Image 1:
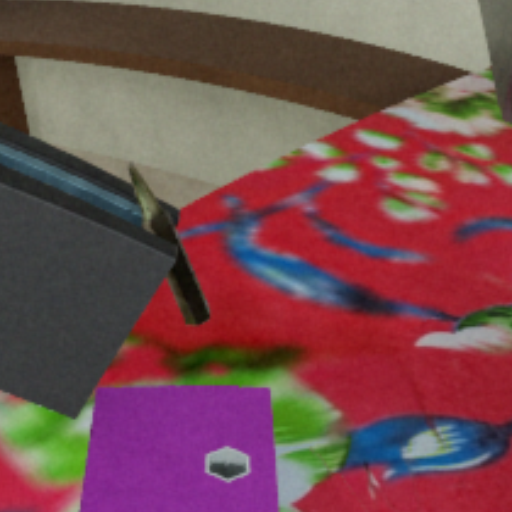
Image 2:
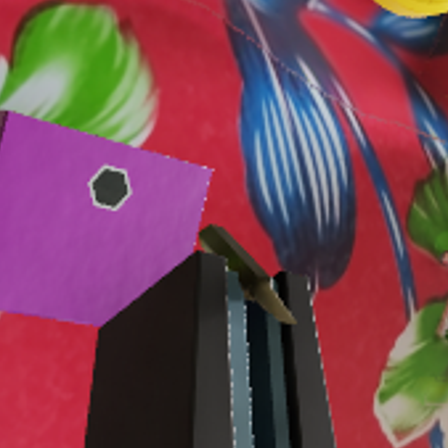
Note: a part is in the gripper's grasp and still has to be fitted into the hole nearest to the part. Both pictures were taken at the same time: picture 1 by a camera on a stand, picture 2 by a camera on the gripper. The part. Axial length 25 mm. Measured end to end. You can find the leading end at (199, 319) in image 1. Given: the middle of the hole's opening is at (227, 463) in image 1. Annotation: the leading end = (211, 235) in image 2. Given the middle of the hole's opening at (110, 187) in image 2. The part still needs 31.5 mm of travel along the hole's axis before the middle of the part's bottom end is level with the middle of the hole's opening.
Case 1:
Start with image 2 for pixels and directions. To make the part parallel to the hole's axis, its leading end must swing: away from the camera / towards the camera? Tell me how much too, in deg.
Towards, 6°
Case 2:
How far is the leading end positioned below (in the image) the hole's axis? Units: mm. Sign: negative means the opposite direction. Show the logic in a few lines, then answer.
Leading end at (211, 235), hole at (110, 187)
Gap along the axis ≈ 31.5 mm
Pushed straight in, it lands at (116, 212)
Its miss has a component of 23.1 px down in the image
Scale that way ≈ 5.62 px/mm
Offset = 23.1 / 5.62 = 4.1 mm
So: 4.1
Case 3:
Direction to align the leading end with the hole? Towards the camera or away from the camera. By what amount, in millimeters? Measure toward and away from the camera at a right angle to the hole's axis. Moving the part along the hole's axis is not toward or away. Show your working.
Image 2: leading end at (211, 235), hole at (110, 187)
Image 1: leading end at (199, 319), hole at (227, 463)
Let g be the gap along the axis, d the offset away from image 2's camera, and s the offset downward in image 2
s ≈ 4.1 mm
In image 2 it looks 15.5 mm out along the axis: 0.43 g + 0.9 d - 0.03 s = 15.5
In image 1 it looks 20.9 mm out along the axis: 0.72 g - 0.7 d - 0.03 s = 20.9
Solving: g = 31.5 mm, d = 2.3 mm
So: Towards, 2.3 mm
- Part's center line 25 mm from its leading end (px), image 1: (130, 164)
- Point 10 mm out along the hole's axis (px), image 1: (228, 419)
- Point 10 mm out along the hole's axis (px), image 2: (136, 192)
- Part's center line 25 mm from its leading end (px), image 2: (287, 321)
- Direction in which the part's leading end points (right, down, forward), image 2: [-0.33, -0.32, 0.89]
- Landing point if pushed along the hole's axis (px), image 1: (203, 473)
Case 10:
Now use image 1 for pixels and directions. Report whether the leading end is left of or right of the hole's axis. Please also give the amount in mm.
Left, 4.0 mm
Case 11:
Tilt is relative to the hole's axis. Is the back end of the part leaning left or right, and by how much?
Left, 18°
